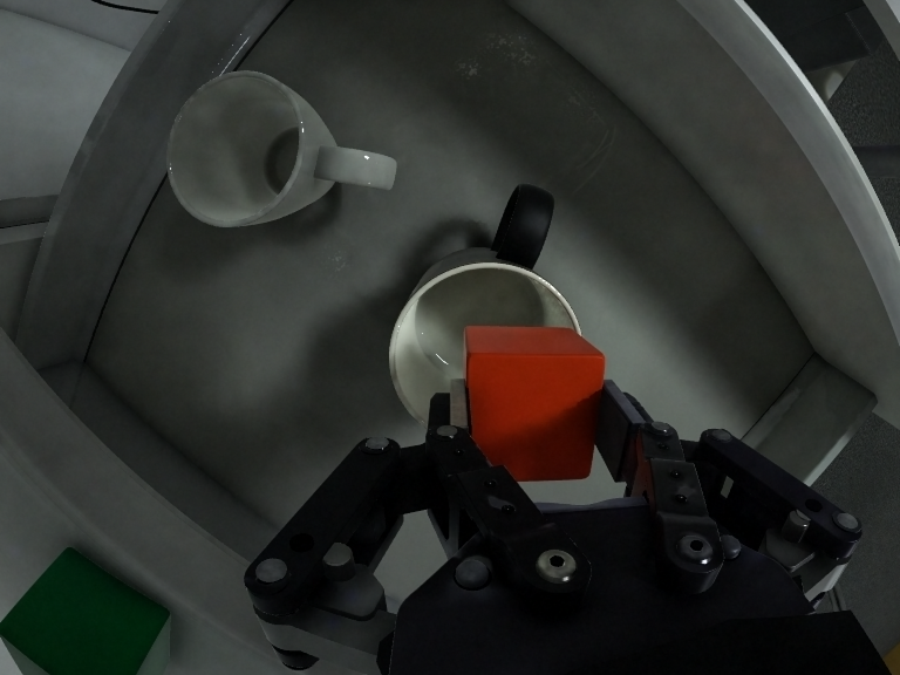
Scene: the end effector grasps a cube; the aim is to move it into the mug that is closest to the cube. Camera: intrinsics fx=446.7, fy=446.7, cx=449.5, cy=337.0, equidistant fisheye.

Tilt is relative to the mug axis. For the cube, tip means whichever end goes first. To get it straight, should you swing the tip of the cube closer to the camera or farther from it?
closer

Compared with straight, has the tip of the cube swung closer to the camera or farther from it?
farther

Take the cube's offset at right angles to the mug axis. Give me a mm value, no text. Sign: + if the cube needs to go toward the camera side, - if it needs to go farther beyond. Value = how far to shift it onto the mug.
11.0

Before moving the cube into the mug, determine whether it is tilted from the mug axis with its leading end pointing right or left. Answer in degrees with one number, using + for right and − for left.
-2

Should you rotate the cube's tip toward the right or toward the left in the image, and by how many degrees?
Toward the right, 2°

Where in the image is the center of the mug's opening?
(487,361)

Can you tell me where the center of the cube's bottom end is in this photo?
(515,379)

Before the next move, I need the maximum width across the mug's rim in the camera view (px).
185 px

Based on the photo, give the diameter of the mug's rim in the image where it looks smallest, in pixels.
173 px

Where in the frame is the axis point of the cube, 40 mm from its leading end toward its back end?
(530,412)

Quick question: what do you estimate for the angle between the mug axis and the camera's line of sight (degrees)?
20°

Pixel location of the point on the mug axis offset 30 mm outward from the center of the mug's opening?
(492,387)

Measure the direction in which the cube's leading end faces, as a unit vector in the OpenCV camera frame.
[0.00, -0.22, 0.98]

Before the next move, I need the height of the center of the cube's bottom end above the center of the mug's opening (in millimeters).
3.2 mm

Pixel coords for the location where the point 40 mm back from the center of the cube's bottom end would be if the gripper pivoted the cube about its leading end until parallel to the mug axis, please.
(529,419)

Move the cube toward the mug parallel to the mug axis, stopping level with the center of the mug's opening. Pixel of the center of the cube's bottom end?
(514,377)
